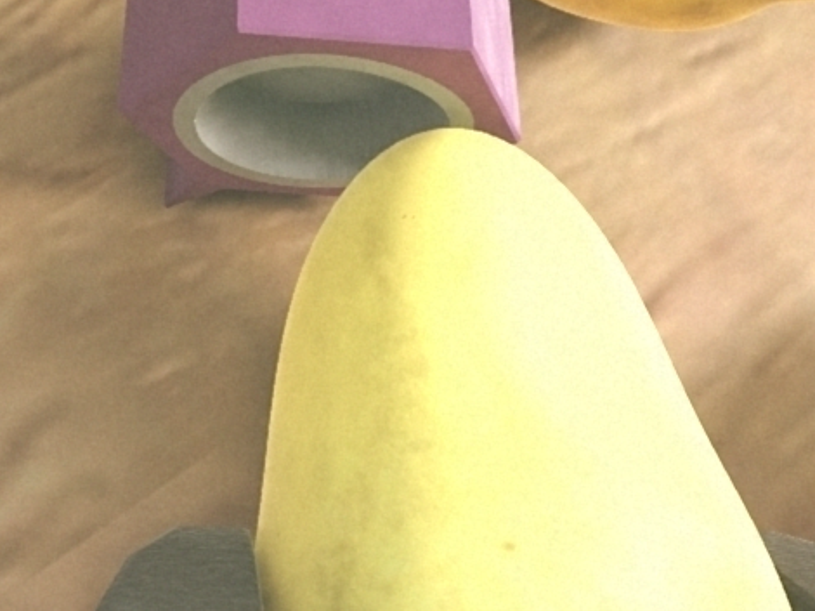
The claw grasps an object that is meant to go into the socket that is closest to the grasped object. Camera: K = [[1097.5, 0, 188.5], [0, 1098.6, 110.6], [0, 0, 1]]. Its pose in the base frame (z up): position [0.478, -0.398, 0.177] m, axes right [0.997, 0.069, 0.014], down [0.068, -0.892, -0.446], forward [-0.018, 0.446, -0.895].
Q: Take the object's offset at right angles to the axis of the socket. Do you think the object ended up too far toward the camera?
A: Yes
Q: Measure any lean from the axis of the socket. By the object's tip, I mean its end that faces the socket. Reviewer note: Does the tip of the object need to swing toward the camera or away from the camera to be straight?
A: The tip needs to swing 3° away from the camera.
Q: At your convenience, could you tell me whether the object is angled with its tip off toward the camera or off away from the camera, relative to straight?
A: Toward
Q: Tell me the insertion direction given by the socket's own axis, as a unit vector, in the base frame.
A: [-0.02, 1.00, 0.00]
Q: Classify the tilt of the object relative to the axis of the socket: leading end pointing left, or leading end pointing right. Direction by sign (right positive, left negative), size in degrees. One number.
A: -1
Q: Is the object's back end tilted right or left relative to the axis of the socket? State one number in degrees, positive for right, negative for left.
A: +1
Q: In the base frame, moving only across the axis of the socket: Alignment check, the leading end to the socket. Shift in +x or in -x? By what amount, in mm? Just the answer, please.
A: 16.8 mm -x
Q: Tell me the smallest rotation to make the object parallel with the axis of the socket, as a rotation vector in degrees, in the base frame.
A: [-2, 0, -1]
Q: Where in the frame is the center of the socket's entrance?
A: (320, 128)
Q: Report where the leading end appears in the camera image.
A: (446, 136)
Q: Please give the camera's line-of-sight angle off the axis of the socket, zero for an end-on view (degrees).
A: 64
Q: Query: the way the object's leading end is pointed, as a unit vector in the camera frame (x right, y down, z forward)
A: [0.03, -0.91, 0.41]
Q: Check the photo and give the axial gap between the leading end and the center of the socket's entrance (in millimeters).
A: 2.6
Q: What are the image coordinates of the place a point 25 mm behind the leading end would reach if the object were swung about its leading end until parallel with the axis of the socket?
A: (456, 312)
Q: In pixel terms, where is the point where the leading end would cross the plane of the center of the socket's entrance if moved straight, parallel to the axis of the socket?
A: (445, 119)
